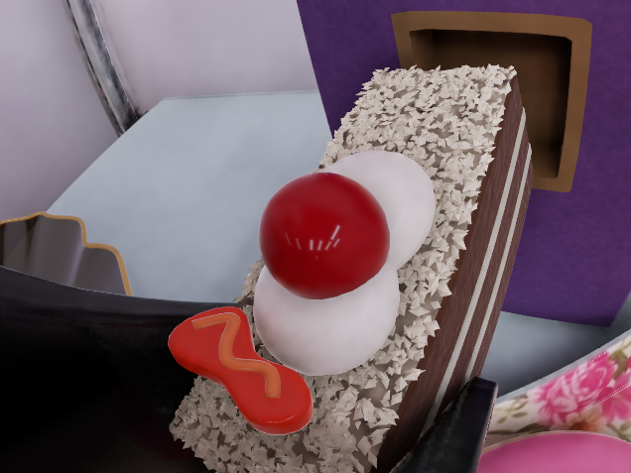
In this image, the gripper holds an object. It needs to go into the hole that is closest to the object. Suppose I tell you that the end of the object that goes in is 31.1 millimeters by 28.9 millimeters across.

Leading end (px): [459, 122]
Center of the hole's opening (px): [489, 108]
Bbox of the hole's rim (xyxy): [409, 28, 572, 179]
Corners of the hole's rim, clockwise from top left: [409, 28], [572, 35], [558, 179], [427, 161]
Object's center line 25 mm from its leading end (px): [417, 228]
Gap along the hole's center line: 6.0 mm
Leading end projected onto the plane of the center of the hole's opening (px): [467, 106]

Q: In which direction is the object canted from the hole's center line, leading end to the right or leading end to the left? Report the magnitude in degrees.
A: 5° left

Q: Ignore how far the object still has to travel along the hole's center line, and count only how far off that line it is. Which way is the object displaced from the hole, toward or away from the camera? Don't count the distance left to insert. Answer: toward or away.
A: away

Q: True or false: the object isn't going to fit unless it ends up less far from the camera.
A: True

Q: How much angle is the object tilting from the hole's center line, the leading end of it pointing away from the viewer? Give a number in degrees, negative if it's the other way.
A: -11

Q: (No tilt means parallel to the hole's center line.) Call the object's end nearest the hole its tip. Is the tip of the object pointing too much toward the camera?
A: Yes

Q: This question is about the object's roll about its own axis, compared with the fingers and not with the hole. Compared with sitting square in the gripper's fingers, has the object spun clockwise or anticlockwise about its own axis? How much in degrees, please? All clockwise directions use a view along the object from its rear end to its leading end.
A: 5° anticlockwise

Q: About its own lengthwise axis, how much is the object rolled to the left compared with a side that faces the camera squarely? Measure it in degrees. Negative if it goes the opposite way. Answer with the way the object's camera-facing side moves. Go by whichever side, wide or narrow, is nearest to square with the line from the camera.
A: 28

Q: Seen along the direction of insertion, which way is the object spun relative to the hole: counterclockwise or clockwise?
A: It's spun counterclockwise.
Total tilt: 12°
